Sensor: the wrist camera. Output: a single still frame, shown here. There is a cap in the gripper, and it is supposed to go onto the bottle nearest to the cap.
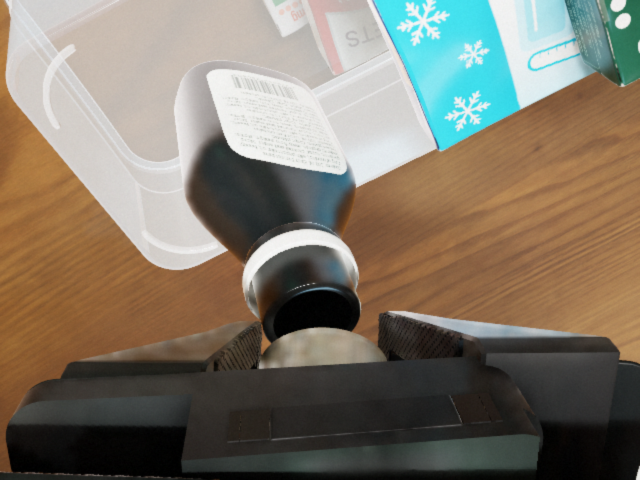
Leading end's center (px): [323, 369]
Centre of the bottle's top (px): [312, 320]
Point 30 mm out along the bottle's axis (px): [343, 418]
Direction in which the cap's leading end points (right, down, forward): [0.02, -0.67, 0.74]

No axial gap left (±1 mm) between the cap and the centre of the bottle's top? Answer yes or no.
No
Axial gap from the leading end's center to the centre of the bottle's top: 11.9 mm
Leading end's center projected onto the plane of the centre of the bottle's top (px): [312, 333]

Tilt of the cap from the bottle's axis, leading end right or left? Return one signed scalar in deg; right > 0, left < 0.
15

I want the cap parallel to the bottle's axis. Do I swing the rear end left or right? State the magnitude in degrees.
Right, 15°

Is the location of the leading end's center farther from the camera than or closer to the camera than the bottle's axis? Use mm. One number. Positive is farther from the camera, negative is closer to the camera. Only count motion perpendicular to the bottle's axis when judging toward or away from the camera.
4.6
